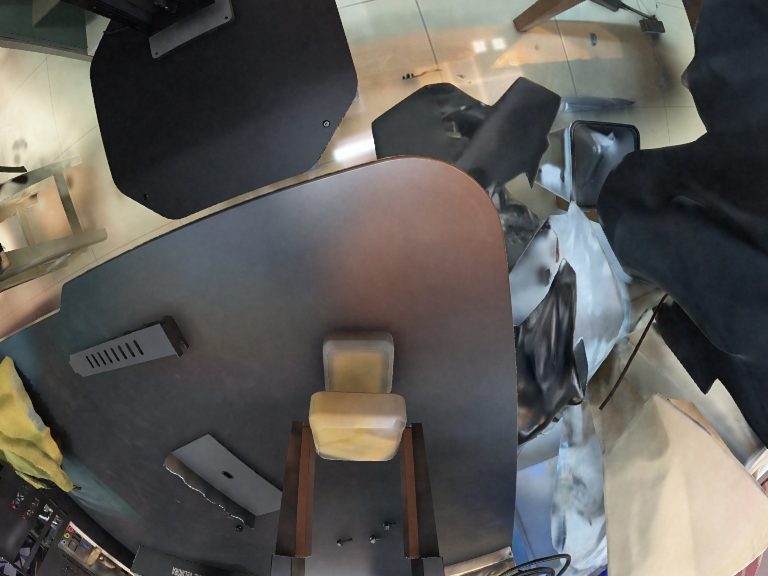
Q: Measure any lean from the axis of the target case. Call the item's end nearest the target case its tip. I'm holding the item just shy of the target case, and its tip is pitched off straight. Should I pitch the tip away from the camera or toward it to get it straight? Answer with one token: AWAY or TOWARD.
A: AWAY

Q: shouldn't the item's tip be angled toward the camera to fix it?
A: no

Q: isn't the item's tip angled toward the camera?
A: yes

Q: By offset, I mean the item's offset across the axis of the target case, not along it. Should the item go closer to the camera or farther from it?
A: Farther

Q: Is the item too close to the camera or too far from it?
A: Too close

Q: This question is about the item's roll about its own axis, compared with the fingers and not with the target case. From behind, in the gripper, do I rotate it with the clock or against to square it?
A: against

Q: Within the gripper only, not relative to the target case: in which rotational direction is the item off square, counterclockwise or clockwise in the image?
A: Clockwise

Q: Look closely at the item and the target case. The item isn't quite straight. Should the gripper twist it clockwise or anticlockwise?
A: anticlockwise
